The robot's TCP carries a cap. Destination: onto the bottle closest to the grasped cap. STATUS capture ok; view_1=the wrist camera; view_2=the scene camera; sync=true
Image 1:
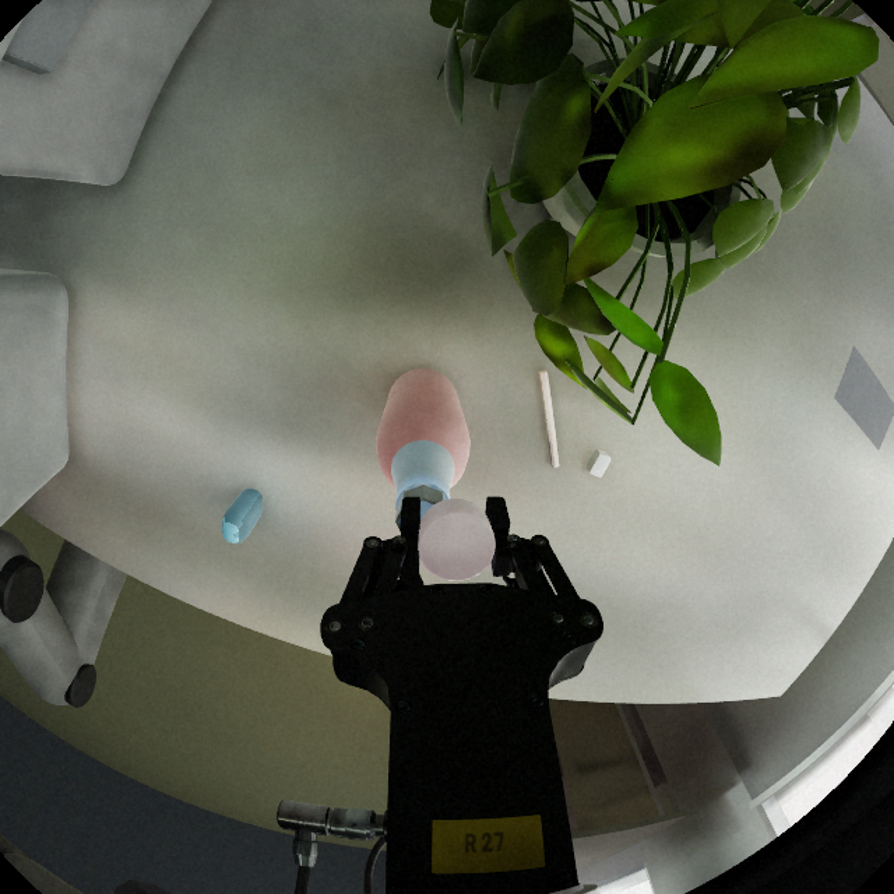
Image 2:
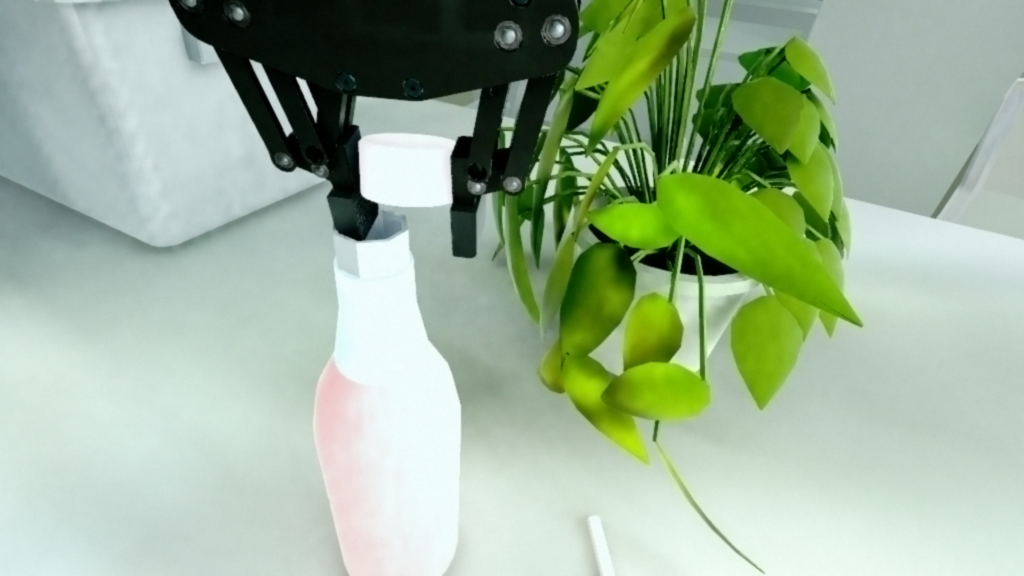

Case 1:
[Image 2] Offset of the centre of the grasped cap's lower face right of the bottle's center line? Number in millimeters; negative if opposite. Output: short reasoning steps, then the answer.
Leading end at (411, 193), bottle at (370, 224)
Gap along the axis ≈ 11.6 mm
Pushed straight on, it lands at (412, 226)
Its miss has a component of 41.7 px right
Scale that way ≈ 3.18 px/mm
Offset = 41.7 / 3.18 = 13.1 mm
Answer: 13.1
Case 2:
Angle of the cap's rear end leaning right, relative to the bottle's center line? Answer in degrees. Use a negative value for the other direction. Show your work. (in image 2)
Leading end at (411, 193)
10 mm back along its center line: (411, 161)
If it were straight, that would be at (409, 162)
The difference has a component of 1.6 px right
At about 3.39 px/mm, that's 1.6 / 3.39 = 0.5 mm
Its rear end leans asin(0.5 / 10) = 3° that way, so its leading end points left
Answer: 3
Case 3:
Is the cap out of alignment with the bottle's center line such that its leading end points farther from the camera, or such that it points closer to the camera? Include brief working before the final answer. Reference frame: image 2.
If it were straight, the cap would be seen about 65° from end-on
It's seen about 76° from end-on
Its rear end leans 76 - 65 = 11° farther from the camera, so its leading end points closer to the camera
Answer: Closer
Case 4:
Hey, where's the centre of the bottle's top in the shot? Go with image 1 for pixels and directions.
(423, 522)
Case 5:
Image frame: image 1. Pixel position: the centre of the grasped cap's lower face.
(454, 532)
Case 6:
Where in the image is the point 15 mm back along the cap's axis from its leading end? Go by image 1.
(457, 547)
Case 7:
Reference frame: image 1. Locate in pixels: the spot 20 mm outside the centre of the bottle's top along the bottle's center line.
(423, 548)
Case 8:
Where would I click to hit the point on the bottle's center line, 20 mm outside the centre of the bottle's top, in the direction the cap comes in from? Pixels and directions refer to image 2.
(364, 165)
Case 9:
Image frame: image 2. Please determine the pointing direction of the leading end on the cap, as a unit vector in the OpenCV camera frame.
[-0.08, 0.91, 0.41]
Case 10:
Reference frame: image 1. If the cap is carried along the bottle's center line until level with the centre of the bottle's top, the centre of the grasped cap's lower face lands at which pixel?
(452, 518)
